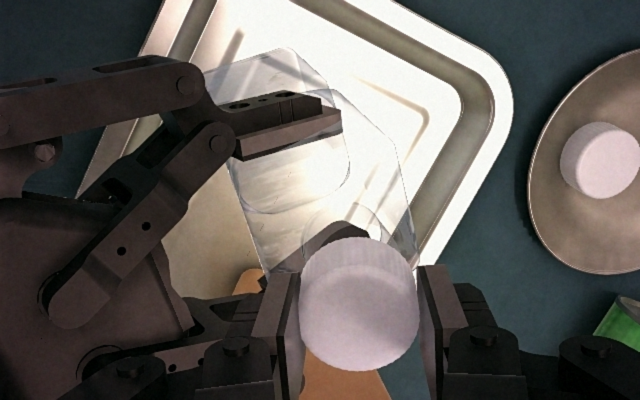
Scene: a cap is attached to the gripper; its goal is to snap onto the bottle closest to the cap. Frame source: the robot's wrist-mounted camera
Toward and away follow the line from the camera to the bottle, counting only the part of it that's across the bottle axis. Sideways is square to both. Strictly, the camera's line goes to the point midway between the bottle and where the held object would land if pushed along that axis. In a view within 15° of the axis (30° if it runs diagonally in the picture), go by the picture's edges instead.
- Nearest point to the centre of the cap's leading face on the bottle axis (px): (369, 285)
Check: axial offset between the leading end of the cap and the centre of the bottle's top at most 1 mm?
No
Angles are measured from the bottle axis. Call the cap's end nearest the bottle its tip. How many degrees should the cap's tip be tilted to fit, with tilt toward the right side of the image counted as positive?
-14°
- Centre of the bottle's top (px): (341, 240)
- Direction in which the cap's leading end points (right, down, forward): [0.04, -0.39, 0.92]
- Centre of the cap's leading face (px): (357, 288)
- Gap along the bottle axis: 27 mm
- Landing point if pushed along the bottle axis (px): (330, 242)
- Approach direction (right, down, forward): [-0.24, -0.38, 0.90]
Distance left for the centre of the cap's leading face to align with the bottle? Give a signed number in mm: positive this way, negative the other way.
-3
